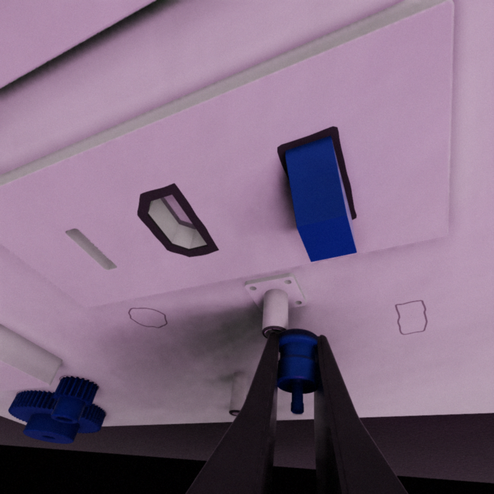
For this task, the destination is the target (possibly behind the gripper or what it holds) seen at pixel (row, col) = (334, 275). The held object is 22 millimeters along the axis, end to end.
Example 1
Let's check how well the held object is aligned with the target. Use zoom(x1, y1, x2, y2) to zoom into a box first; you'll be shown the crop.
zoom(240, 300, 360, 420)
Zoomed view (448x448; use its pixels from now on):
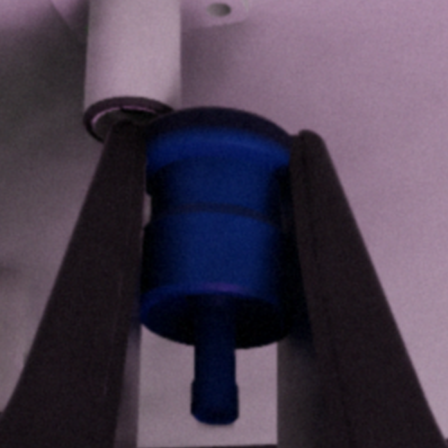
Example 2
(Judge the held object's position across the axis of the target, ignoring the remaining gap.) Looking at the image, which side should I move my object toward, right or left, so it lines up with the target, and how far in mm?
Left, 7.0 mm
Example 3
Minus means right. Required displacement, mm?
7.0 mm
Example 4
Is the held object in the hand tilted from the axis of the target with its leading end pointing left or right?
right
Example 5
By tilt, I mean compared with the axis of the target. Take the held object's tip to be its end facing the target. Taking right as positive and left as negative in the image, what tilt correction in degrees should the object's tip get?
-2°
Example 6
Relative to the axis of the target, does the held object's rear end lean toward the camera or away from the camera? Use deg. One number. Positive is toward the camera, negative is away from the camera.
0
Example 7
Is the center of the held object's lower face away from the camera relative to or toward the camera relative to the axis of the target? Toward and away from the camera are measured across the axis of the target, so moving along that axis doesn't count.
away
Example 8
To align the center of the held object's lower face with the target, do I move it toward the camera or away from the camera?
toward
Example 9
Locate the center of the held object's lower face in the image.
(215, 145)
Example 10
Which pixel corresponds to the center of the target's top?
(131, 127)
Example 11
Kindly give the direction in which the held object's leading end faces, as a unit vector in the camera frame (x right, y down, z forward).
[0.11, -0.72, 0.68]
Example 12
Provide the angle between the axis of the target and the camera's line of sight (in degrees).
61 degrees
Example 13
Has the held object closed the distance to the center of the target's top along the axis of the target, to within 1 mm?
yes
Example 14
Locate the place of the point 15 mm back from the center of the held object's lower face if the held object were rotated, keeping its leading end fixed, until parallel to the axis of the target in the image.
(220, 325)
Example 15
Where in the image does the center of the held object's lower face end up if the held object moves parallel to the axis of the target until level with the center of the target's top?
(215, 139)
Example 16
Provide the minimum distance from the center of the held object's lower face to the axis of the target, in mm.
7.2 mm
